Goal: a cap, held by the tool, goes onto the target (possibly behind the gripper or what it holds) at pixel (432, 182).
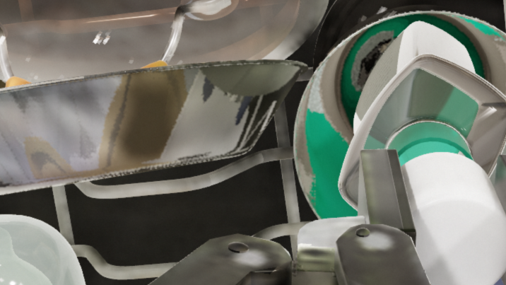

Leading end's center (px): (437, 202)
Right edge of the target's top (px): (479, 173)
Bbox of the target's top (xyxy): [385, 137, 479, 227]
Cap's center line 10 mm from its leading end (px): (446, 228)
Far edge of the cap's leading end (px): (446, 249)
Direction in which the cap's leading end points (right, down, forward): [-0.02, -0.38, 0.93]
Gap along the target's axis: 9 mm
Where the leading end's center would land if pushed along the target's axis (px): (435, 189)

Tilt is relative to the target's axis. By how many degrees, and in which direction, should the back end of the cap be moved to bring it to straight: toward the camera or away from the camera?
13°, toward the camera

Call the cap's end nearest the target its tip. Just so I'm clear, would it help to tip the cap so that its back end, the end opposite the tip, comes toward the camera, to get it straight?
Yes

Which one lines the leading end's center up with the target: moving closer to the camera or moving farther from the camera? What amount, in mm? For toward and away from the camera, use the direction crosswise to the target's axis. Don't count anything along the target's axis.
2 mm closer

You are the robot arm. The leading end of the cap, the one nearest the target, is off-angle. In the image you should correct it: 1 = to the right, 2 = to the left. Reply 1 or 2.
1

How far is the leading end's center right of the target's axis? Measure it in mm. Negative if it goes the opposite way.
0
